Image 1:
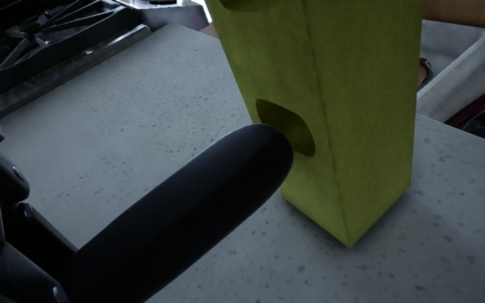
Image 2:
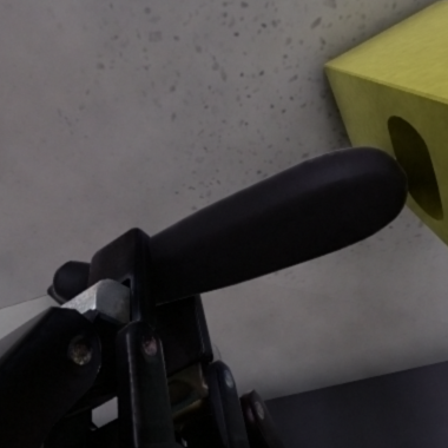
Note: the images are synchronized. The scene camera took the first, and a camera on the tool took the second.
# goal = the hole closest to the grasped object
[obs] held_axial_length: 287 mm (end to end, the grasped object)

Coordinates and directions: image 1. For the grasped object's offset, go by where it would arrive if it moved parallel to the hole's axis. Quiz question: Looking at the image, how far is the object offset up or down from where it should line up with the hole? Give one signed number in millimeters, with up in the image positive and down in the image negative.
-2.5 mm
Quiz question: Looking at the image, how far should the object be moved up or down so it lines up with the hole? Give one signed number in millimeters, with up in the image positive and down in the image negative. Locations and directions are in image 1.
+2.5 mm
